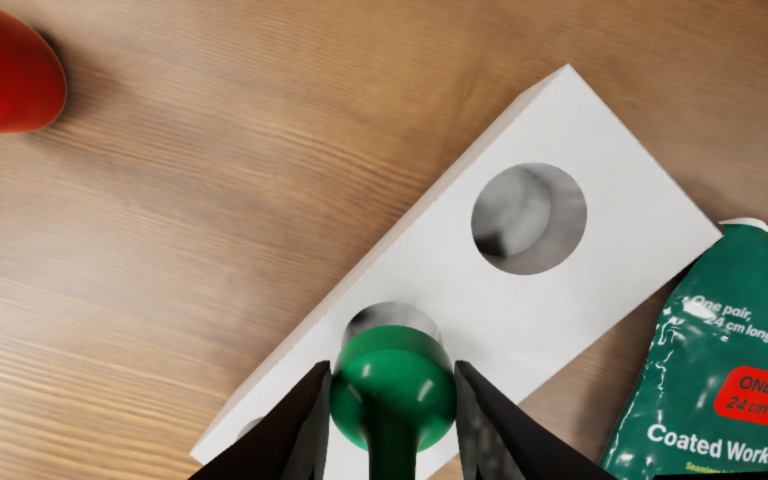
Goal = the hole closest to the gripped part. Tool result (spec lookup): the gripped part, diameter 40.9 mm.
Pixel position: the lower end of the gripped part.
[393, 376]
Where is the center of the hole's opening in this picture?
[392, 349]
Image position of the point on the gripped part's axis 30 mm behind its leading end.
[392, 459]
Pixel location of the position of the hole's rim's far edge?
[391, 394]
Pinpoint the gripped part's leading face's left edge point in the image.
[334, 374]
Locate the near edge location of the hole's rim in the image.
[393, 301]
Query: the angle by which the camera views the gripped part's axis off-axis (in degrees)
41°
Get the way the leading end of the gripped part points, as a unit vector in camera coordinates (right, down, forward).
[0.03, -0.31, 0.95]
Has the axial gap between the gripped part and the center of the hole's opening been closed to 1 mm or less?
No
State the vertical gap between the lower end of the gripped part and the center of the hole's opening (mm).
19.8 mm
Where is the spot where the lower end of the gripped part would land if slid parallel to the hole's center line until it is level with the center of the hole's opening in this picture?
[393, 345]
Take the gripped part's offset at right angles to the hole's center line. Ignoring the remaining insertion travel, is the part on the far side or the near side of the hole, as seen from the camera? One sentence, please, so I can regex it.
It is on the near side.
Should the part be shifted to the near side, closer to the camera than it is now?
No
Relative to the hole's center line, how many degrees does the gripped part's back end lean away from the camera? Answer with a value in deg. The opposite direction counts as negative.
+6
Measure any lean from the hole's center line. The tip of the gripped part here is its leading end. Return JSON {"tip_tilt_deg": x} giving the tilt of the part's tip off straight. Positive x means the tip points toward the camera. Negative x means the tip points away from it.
{"tip_tilt_deg": 6}
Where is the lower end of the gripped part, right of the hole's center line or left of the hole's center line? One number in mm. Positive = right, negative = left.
+0.6
